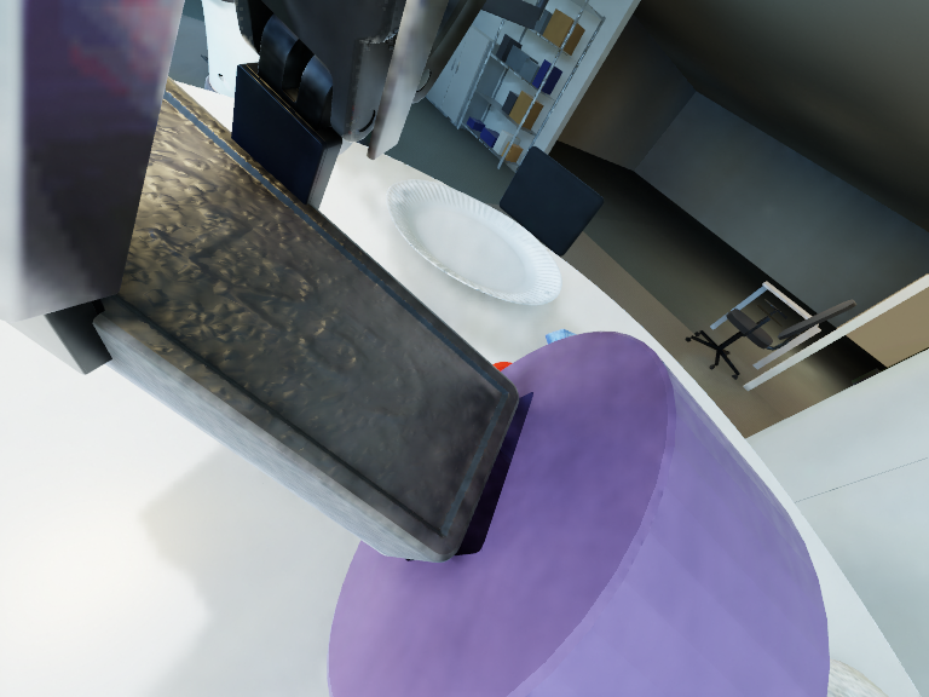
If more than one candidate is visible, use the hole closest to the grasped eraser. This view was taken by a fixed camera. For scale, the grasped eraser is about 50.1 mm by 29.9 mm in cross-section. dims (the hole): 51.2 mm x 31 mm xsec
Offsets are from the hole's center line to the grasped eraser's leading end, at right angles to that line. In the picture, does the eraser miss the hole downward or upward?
It misses downward in the picture.
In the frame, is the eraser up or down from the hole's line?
It's down from the line in the frame.
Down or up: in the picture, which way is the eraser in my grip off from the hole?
down
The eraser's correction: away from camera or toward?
Away from the camera.
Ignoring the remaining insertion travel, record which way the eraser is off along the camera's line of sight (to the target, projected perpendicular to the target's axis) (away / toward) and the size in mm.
Toward, 2.0 mm
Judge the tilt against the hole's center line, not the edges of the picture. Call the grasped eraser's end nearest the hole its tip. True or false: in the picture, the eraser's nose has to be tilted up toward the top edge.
False
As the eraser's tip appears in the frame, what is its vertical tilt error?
Tip tilted up
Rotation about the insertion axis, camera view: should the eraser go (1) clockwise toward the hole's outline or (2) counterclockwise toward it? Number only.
2
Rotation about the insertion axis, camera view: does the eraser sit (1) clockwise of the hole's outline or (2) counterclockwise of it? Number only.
1
